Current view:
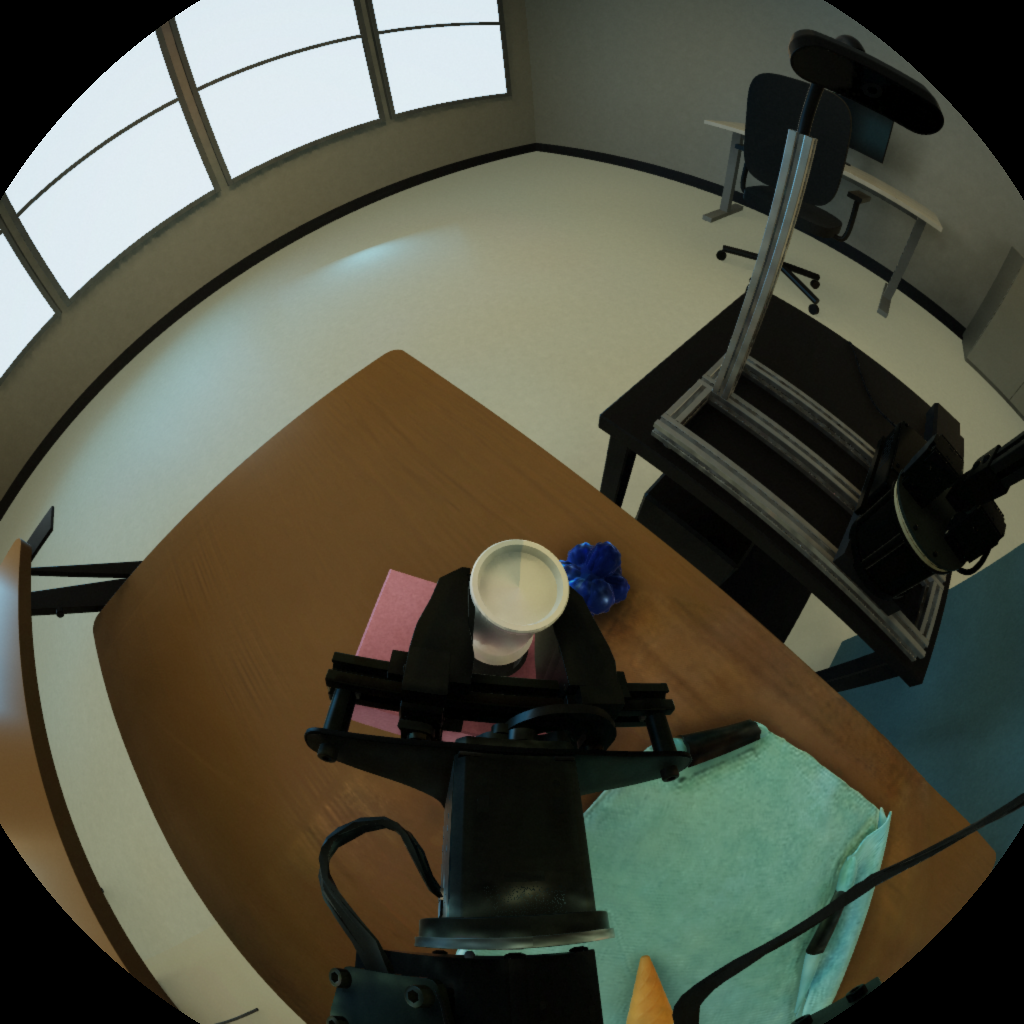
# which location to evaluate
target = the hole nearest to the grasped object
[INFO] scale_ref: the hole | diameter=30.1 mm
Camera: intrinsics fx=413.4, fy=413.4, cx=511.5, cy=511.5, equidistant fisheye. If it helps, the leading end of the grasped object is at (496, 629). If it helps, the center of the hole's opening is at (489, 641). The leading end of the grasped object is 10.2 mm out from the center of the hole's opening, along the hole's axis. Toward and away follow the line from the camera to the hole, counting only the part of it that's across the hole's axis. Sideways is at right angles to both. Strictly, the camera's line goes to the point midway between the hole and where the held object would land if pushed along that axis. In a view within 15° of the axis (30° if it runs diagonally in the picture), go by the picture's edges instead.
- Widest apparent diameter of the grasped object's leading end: 74 px
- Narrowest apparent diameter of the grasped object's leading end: 70 px
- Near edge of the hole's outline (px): (474, 670)
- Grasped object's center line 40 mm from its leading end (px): (515, 594)
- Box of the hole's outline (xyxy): [453, 610, 524, 674]
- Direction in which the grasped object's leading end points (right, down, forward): [-0.18, 0.52, 0.84]
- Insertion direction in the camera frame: [-0.28, 0.69, 0.66]
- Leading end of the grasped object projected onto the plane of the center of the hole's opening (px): (490, 640)
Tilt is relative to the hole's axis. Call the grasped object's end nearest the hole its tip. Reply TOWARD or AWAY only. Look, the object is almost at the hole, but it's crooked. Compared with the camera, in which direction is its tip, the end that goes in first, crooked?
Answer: AWAY
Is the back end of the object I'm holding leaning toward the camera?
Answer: Yes.
